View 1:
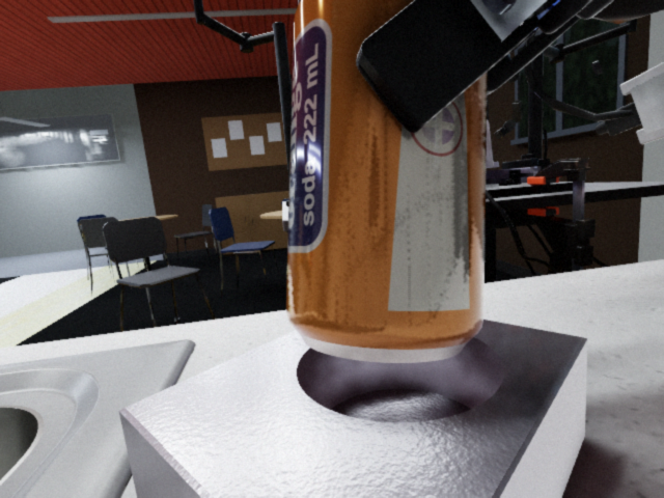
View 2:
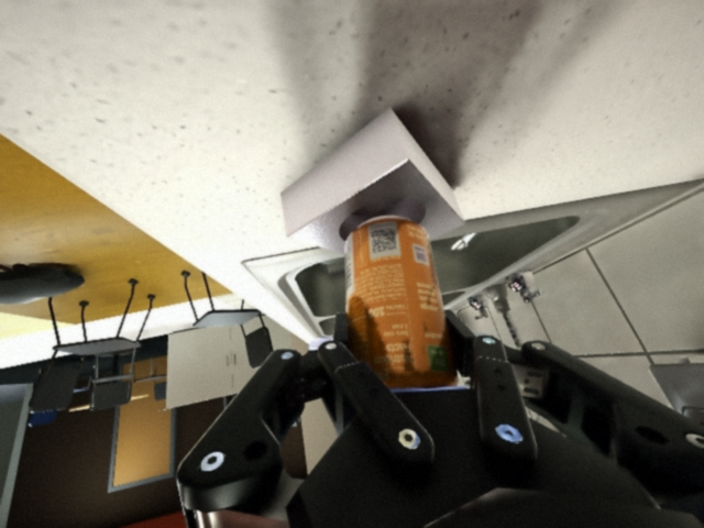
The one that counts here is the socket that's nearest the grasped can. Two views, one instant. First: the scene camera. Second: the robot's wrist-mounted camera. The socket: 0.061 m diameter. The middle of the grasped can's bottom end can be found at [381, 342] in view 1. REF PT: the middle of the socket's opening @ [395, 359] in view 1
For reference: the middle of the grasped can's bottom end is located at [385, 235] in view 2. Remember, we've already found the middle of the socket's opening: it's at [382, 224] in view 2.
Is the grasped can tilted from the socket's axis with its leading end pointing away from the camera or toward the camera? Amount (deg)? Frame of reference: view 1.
12 deg toward
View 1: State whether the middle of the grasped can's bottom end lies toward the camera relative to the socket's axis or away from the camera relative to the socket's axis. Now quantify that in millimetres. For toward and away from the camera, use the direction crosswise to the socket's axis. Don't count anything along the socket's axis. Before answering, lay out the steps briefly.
View 1: leading end at [381, 342], socket at [395, 359]
View 2: leading end at [385, 235], socket at [382, 224]
Let g be the gap along the axis, d the offset away from view 1's camera, and s the offset to the right in view 1
s ≈ -3.9 mm
In view 1 it looks 5.0 mm out along the axis: 0.89 g + 0.45 d + 0.01 s = 5.0
In view 2 it looks -0.1 mm across the axis (right is positive): -0.87 d + 0.5 s = -0.1
Solving: g = 6.7 mm, d = -2.1 mm
=> 2.1 mm toward
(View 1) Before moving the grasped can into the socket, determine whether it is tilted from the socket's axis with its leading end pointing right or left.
Left
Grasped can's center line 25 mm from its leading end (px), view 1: [382, 259]
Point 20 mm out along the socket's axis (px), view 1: [391, 297]
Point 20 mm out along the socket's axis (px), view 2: [389, 250]
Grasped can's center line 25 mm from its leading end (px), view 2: [388, 267]
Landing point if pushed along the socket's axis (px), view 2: [382, 227]
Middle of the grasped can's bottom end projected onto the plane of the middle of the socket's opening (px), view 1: [382, 363]
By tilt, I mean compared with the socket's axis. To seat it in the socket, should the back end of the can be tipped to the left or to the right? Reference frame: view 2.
right
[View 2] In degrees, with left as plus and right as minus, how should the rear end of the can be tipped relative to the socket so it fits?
-8°
